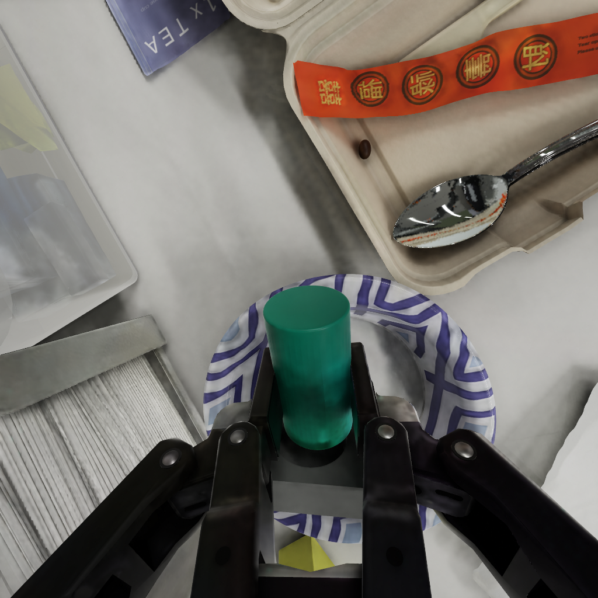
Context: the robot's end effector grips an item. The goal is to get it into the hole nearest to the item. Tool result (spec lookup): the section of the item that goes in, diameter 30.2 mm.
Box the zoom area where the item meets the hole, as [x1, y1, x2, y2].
[130, 240, 440, 550]
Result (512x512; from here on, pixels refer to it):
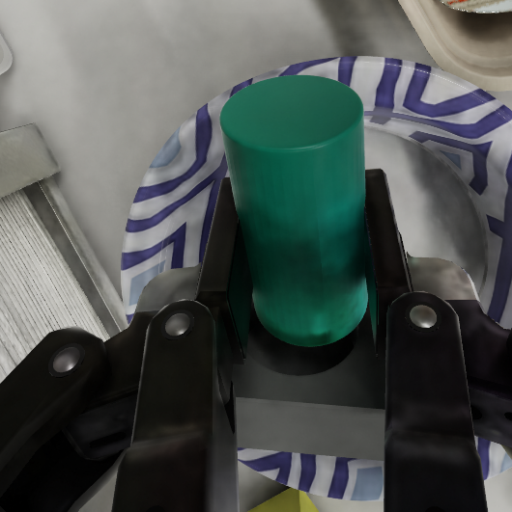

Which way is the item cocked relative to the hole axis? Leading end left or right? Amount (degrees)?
right, 4 degrees

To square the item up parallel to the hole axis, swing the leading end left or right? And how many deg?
left, 4 degrees

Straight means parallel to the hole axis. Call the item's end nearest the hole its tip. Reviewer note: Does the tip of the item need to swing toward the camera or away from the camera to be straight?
The tip needs to swing 6° toward the camera.

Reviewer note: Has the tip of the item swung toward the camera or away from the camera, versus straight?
The tip has swung 6° away from the camera.

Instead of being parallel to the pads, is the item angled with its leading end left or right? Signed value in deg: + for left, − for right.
+1
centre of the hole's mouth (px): (298, 321)
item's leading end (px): (310, 296)
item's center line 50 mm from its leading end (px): (296, 142)
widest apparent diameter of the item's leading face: 114 px
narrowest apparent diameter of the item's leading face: 95 px
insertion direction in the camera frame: [0.02, 0.91, 0.41]
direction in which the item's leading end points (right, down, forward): [0.09, 0.86, 0.50]
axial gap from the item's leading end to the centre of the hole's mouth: 9.6 mm
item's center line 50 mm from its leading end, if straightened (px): (312, 129)
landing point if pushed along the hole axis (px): (310, 322)
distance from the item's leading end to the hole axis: 3.3 mm
